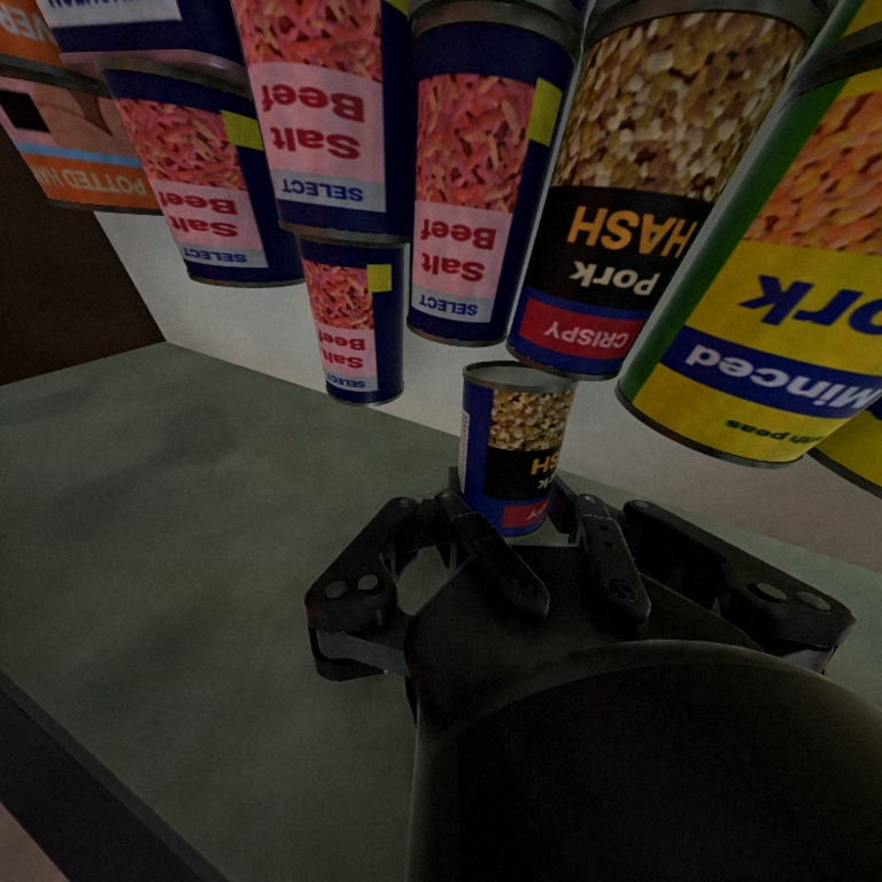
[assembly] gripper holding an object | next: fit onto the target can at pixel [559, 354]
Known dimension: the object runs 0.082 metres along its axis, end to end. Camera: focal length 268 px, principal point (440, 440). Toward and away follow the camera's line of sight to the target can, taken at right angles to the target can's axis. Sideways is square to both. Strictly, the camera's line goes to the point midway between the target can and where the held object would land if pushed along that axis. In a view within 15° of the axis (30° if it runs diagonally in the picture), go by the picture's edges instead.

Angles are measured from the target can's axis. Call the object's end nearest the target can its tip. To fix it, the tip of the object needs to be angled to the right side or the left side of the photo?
It needs to be angled to the right side.
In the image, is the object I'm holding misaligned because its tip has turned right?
No
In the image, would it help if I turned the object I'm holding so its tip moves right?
Yes
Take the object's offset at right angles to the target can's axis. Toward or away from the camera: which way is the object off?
Toward the camera
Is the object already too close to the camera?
Yes
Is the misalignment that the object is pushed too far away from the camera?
No
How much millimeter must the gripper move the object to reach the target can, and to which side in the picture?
15.3 mm to the right
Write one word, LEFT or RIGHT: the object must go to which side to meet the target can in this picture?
RIGHT
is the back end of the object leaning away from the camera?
no
